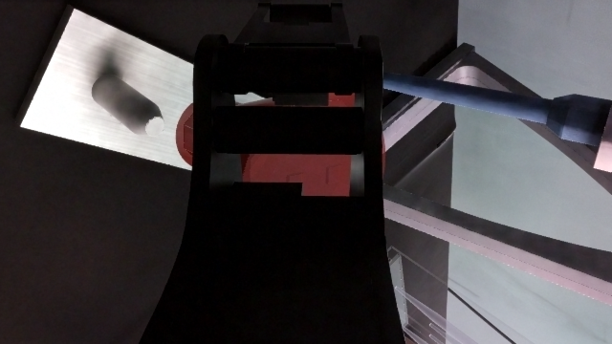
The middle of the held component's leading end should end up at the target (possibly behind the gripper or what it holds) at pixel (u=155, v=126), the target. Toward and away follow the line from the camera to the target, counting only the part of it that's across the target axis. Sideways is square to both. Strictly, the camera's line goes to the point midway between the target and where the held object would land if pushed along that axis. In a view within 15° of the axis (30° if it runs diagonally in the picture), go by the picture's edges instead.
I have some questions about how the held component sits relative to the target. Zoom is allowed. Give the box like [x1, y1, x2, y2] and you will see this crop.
[100, 50, 260, 210]
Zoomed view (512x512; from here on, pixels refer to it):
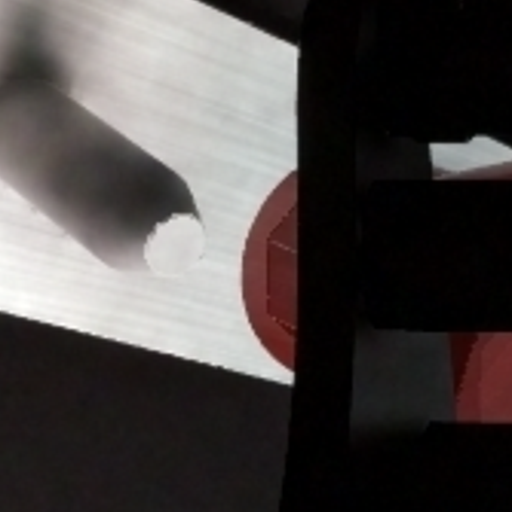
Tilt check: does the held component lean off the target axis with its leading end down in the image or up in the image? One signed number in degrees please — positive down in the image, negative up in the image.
6
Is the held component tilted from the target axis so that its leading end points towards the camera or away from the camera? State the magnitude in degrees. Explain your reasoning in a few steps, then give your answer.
Leading end at (351, 265)
10 mm back along its center line: (398, 286)
If it were straight, that would be at (406, 303)
The difference has a component of 14.4 px towards the camera
At about 6.55 px/mm, that's 14.4 / 6.55 = 2.2 mm
Its back end leans asin(2.2 / 10) = 13° that way, so its leading end points away from the camera
Answer: 13° away
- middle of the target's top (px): (177, 246)
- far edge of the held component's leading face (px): (432, 324)
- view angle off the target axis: 40°
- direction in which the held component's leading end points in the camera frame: [-0.63, -0.27, 0.73]
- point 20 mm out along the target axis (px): (272, 318)
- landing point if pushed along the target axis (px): (227, 179)
